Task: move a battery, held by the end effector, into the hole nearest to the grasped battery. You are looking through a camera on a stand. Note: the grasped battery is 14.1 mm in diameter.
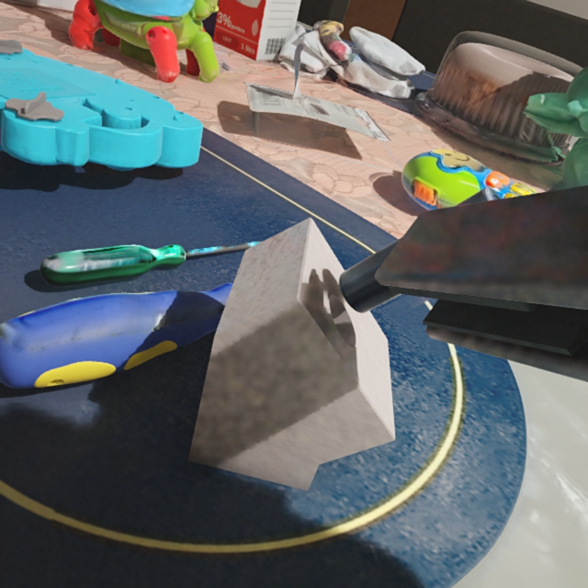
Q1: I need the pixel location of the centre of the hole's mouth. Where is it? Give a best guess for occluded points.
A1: x=342, y=320
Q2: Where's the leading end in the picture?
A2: x=352, y=293
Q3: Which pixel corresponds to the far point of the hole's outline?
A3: x=349, y=317
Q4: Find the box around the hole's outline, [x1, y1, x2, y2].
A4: [329, 294, 356, 347]
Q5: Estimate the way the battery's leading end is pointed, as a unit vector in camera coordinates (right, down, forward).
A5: [-0.71, 0.43, 0.56]
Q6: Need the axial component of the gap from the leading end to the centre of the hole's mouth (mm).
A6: 6.4
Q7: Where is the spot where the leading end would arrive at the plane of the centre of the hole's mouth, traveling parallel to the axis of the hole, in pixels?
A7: x=334, y=301
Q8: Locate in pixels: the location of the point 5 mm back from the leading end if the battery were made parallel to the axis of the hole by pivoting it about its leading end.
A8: x=367, y=286
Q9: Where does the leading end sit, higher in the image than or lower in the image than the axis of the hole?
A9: Higher
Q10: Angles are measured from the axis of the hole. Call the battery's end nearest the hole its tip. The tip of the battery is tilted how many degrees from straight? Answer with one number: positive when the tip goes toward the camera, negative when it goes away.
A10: -14°
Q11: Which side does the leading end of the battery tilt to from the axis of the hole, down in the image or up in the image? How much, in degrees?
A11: 5 deg down
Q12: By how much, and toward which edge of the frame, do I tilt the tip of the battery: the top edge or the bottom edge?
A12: 5° toward the top edge
